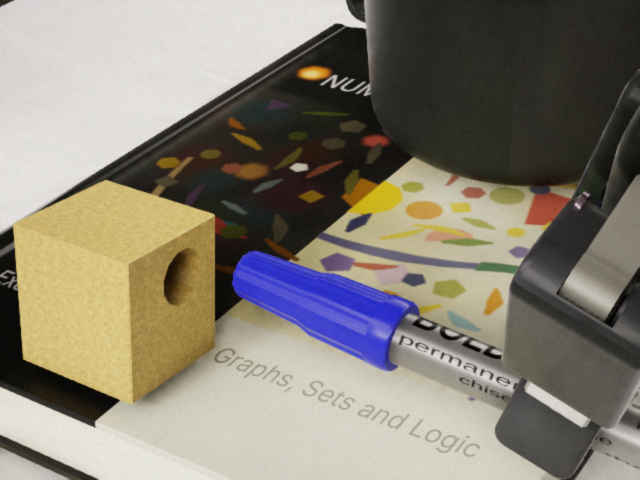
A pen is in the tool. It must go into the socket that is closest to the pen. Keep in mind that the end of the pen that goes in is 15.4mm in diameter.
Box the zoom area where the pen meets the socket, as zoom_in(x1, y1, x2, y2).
zoom_in(120, 80, 420, 380)
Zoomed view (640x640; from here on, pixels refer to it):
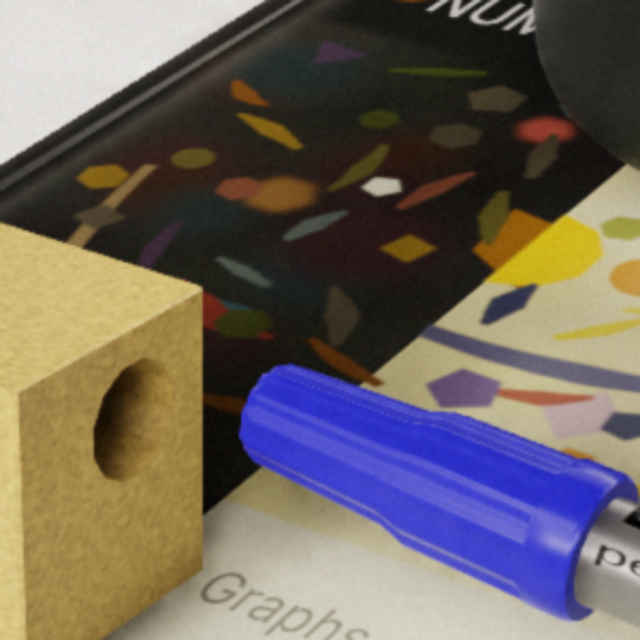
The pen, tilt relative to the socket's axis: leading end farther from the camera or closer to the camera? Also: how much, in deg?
Closer, 3.7 degrees
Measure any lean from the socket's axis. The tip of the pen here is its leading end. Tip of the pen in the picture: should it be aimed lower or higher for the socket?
lower
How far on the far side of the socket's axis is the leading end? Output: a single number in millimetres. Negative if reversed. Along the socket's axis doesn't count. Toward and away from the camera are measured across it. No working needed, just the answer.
5.3
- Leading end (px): (265, 408)
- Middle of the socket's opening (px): (133, 420)
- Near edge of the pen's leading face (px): (242, 400)
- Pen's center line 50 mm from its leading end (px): (602, 550)
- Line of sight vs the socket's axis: 56.5 degrees
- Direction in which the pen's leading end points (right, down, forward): [-0.84, -0.34, 0.42]
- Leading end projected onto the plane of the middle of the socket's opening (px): (172, 377)
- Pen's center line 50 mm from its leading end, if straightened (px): (602, 522)
